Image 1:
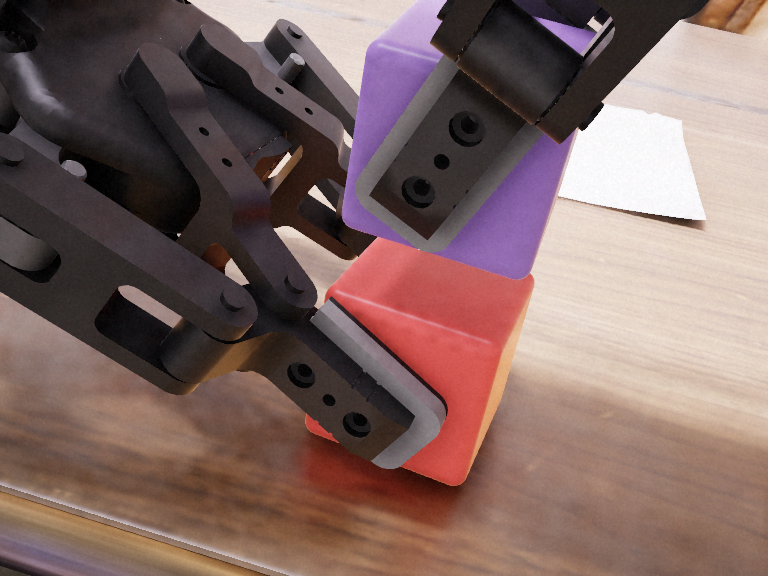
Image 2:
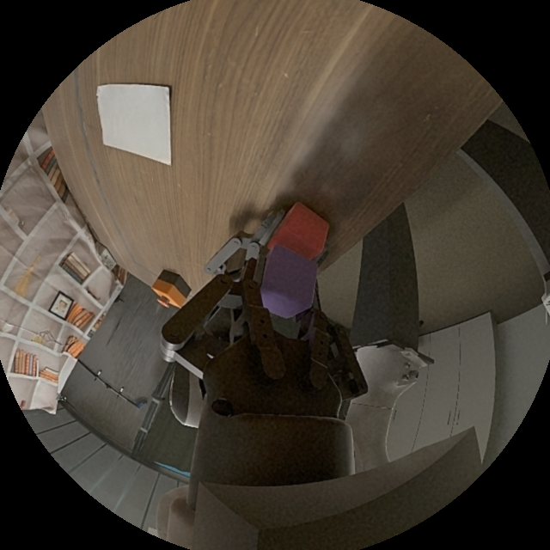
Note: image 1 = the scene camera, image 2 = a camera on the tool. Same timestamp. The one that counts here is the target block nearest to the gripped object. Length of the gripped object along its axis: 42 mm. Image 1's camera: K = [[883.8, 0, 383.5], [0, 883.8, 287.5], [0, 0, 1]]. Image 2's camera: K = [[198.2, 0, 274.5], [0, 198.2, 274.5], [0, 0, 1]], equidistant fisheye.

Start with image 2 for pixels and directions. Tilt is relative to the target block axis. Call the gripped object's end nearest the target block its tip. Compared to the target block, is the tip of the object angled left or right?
Left.

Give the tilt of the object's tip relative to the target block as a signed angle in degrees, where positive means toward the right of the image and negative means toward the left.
-6°

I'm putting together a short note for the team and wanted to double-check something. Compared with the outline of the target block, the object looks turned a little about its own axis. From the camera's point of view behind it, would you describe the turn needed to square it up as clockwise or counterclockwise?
Clockwise
